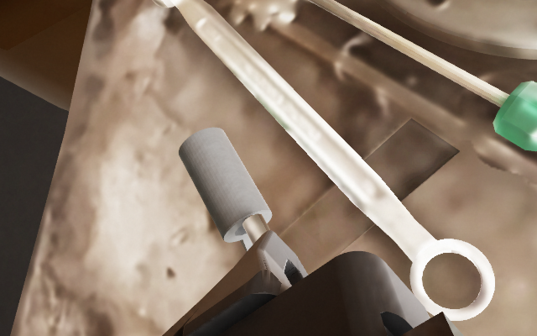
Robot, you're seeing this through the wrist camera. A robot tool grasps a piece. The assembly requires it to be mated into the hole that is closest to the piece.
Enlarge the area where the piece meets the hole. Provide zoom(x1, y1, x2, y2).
zoom(200, 170, 300, 270)
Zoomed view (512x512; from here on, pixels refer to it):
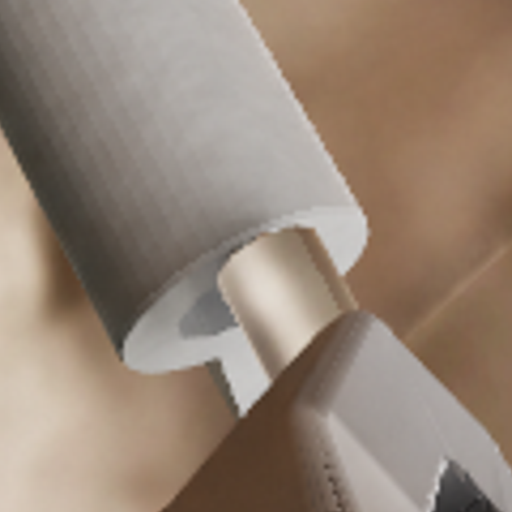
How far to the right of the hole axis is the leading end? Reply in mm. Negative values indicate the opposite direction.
3
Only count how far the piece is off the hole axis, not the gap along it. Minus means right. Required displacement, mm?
3 mm
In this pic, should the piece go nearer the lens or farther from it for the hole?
Farther
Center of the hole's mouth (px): [246, 294]
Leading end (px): [267, 258]
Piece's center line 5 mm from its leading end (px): [299, 318]
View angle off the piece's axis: 66.6°
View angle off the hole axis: 71.0°
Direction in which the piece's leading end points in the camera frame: [-0.45, -0.76, 0.46]
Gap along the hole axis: 3 mm
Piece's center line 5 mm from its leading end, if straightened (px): [301, 319]
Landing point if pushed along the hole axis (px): [249, 225]
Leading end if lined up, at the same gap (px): [264, 326]
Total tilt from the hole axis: 4.1°
